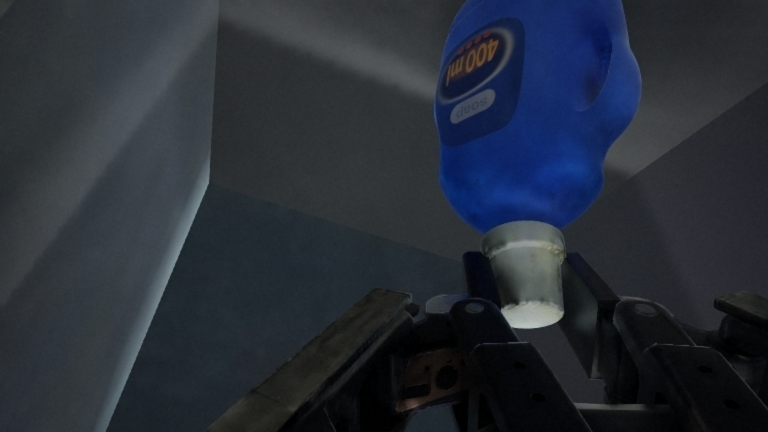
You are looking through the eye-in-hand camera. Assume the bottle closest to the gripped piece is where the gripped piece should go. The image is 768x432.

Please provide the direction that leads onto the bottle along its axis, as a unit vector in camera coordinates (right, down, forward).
[0.16, -0.85, 0.50]
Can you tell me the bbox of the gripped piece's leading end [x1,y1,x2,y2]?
[479, 219, 563, 261]
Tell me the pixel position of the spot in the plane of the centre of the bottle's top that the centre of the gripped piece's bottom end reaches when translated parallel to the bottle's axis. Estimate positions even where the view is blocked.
(521, 231)
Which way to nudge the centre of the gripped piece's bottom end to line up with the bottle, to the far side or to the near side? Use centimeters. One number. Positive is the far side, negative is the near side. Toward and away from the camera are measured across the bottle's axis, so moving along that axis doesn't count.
-0.03
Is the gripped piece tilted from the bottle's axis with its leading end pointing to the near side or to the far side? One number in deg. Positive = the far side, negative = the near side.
2
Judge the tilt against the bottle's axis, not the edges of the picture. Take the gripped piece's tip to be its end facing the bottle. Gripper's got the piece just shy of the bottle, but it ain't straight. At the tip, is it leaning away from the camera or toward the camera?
Away
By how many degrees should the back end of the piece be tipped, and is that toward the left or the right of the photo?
7°, toward the left.
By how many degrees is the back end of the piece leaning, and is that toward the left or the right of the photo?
7°, toward the right.
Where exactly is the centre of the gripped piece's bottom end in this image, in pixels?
(520, 241)
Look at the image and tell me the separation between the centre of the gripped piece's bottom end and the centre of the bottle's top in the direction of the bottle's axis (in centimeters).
0.37 cm
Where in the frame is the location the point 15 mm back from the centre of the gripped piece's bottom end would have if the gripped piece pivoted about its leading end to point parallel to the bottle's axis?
(519, 286)
